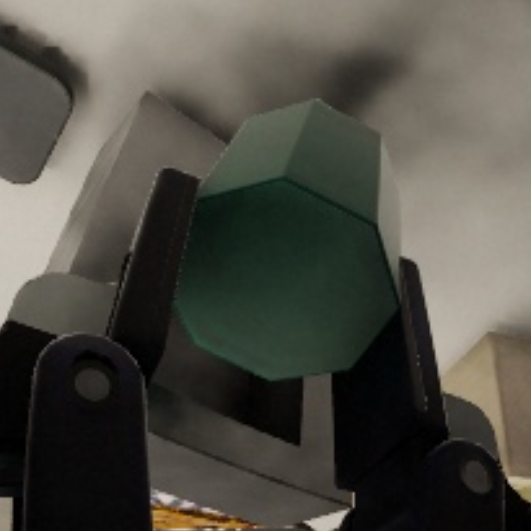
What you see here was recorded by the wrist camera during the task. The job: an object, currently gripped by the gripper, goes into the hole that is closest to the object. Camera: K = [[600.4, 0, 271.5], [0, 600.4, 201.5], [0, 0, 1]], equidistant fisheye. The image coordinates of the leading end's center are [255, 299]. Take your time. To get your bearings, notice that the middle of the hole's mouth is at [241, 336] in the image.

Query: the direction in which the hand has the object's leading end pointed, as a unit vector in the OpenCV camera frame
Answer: [-0.41, 0.77, 0.49]
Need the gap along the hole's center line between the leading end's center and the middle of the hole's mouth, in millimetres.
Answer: 13
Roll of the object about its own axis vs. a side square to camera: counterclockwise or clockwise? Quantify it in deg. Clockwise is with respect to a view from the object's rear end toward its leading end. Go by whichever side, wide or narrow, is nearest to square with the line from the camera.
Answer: 5.7° counterclockwise
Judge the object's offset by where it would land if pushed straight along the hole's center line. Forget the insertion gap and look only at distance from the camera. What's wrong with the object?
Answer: Too close to the camera.
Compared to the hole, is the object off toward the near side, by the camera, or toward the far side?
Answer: Toward the near side, 4 mm.
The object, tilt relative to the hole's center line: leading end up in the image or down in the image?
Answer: Down
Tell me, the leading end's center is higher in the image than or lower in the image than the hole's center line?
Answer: Higher
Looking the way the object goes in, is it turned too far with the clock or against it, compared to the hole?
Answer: With it
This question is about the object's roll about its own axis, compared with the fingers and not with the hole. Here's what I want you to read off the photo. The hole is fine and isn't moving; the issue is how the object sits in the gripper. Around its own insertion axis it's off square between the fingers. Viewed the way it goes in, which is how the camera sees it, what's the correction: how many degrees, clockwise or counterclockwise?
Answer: 13.0 degrees counterclockwise
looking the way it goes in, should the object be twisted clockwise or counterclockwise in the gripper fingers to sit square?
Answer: counterclockwise
